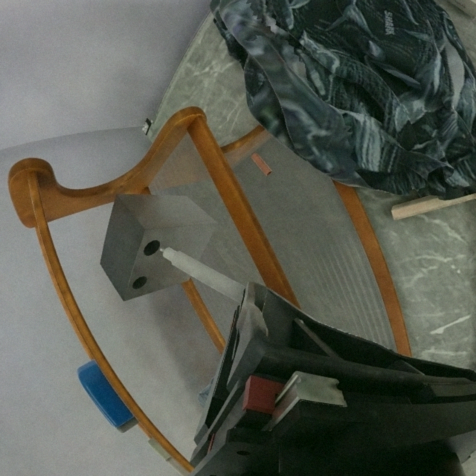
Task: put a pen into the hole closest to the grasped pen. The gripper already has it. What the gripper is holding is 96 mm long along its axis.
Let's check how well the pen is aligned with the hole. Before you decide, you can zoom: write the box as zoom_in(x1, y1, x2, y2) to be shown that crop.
zoom_in(130, 210, 230, 310)
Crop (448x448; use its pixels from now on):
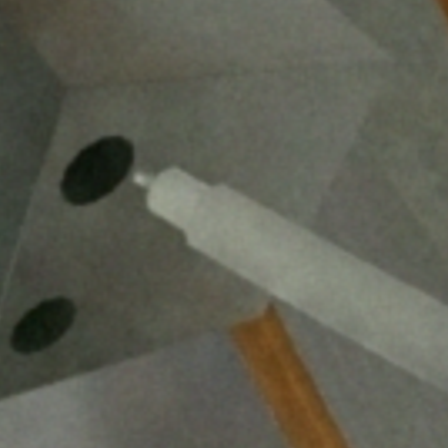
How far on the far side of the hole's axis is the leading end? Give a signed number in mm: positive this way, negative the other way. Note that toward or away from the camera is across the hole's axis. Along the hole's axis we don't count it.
-5.8
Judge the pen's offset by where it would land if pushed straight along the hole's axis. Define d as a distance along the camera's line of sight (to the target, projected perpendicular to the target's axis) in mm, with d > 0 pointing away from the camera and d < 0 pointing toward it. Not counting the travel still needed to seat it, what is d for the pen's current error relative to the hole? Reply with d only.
-5.8
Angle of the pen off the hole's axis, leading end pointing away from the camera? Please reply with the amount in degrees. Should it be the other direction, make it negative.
2
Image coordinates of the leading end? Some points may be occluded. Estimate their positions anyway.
(136, 173)
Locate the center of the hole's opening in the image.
(97, 171)
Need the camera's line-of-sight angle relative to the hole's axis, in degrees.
55°
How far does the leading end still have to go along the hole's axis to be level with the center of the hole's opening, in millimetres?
8.9 mm
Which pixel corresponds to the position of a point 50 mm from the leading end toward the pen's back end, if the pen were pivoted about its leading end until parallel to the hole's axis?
(361, 414)
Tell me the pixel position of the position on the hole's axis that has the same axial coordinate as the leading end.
(128, 208)
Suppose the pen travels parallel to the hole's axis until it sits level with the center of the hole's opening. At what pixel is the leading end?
(104, 136)
